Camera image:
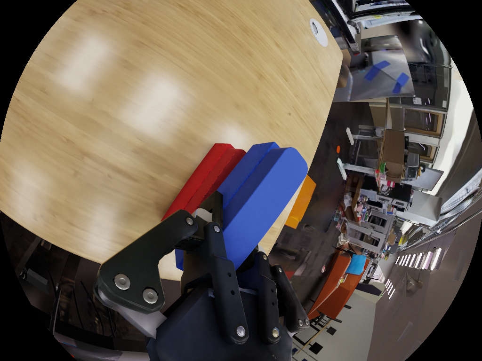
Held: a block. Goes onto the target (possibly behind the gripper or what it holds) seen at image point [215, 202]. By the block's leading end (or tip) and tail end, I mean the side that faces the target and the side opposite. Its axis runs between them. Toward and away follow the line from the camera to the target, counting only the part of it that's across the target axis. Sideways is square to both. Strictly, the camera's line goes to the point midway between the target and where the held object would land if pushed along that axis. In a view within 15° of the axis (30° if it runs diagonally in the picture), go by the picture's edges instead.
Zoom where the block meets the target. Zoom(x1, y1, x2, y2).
zoom(150, 110, 340, 300)
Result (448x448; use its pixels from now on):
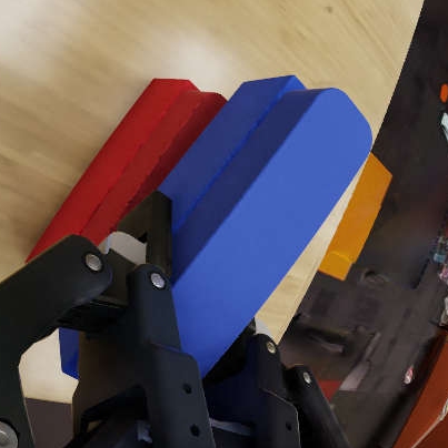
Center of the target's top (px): (153, 217)
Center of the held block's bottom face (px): (177, 222)
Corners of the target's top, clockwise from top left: (212, 83), (249, 123), (102, 340), (50, 319)
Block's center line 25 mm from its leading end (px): (198, 240)
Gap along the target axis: 12.7 mm
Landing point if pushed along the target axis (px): (162, 212)
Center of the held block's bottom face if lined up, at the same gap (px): (167, 227)

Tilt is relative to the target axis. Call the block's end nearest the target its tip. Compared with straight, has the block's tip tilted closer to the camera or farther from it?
Farther from the camera.

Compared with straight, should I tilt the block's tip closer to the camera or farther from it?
Closer to the camera.

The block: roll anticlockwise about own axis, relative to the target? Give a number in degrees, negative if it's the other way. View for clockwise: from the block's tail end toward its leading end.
-2

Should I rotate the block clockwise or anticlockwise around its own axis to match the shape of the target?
Anticlockwise

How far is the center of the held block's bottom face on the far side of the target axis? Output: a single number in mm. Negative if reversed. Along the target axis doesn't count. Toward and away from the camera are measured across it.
2.7

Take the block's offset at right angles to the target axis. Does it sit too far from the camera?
Yes.
